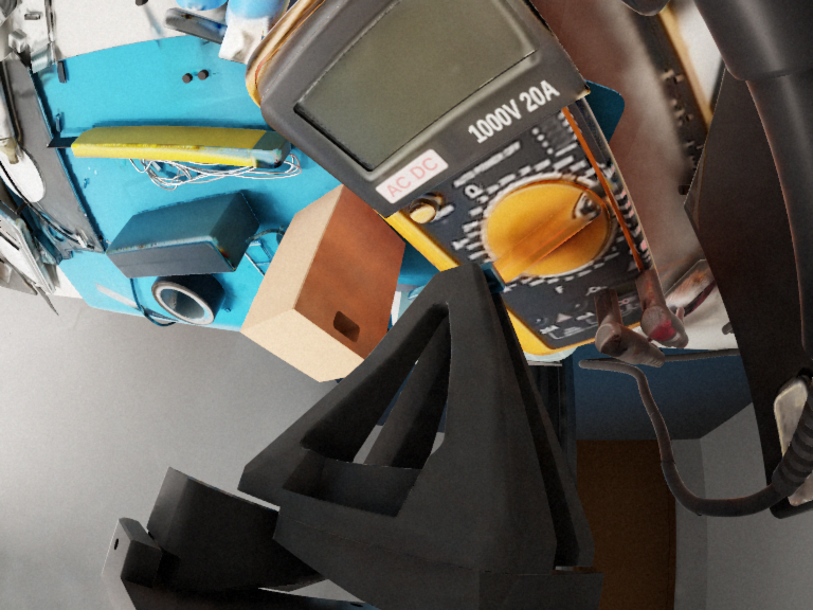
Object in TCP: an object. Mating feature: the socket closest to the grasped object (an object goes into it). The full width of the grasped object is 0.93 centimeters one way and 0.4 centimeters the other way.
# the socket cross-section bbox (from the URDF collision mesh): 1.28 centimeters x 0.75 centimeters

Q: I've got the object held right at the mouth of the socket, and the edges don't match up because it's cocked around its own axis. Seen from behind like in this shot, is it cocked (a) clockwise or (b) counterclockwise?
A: a
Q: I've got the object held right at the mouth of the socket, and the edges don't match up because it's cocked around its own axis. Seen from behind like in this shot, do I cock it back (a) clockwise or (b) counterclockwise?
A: b
